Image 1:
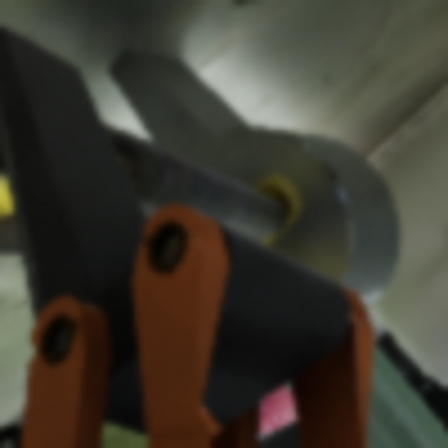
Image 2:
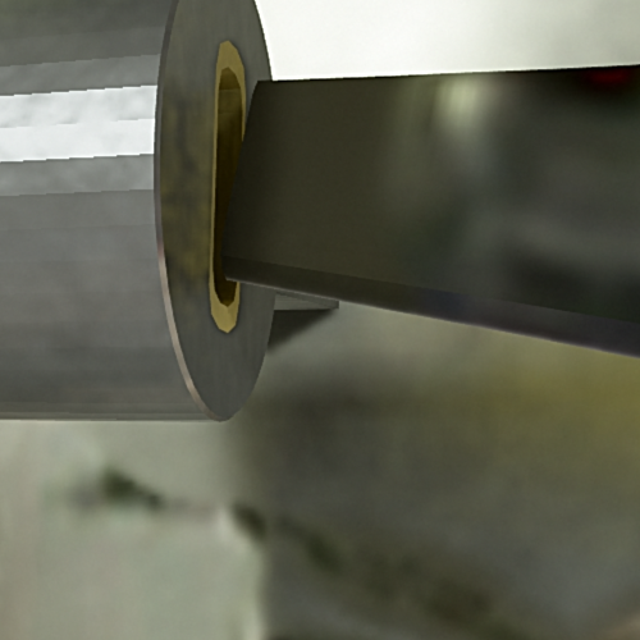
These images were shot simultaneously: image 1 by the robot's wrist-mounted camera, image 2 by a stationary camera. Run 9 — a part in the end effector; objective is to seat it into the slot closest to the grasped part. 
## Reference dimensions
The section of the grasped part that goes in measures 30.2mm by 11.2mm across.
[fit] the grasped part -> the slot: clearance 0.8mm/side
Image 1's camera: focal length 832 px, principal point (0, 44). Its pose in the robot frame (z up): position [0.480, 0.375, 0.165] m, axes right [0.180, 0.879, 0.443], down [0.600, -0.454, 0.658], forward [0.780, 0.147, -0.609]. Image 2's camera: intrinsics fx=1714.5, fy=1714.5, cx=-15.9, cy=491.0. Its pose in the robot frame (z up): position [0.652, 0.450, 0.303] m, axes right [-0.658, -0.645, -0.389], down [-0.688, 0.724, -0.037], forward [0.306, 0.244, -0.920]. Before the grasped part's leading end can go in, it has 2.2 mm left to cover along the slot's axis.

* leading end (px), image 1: (245, 229)
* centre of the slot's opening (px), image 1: (250, 227)
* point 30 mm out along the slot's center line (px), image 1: (196, 228)
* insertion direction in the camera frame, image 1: [0.72, 0.14, 0.68]
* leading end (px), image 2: (244, 180)
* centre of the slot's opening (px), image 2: (228, 187)
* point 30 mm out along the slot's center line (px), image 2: (457, 177)
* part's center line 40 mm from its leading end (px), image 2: (555, 202)
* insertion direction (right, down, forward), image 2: [-0.92, -0.02, 0.39]
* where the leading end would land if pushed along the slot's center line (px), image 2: (228, 181)
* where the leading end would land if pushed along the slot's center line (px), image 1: (248, 229)
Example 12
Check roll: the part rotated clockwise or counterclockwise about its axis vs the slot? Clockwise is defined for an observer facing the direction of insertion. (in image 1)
clockwise
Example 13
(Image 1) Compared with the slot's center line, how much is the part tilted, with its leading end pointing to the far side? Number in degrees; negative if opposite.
+3.6
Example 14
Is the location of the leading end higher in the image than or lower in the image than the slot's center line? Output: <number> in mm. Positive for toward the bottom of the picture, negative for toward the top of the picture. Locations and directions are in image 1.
+0.5
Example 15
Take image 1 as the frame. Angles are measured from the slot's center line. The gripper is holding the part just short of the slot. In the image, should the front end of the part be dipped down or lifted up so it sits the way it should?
up
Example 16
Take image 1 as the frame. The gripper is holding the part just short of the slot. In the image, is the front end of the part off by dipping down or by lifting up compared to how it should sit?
down
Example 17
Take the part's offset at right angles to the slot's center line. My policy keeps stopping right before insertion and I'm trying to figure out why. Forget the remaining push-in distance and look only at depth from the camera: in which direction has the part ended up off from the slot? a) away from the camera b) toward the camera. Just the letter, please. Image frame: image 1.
a
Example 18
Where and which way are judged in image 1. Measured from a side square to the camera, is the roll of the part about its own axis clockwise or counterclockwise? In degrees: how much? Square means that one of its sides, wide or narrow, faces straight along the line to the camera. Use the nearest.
counterclockwise, 33.9°
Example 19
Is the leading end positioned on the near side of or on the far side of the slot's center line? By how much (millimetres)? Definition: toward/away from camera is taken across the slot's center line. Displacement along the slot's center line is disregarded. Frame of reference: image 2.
far side, 0.2 mm
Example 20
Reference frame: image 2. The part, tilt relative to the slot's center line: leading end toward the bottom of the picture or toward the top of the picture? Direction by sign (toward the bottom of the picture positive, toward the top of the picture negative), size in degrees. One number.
-6.6
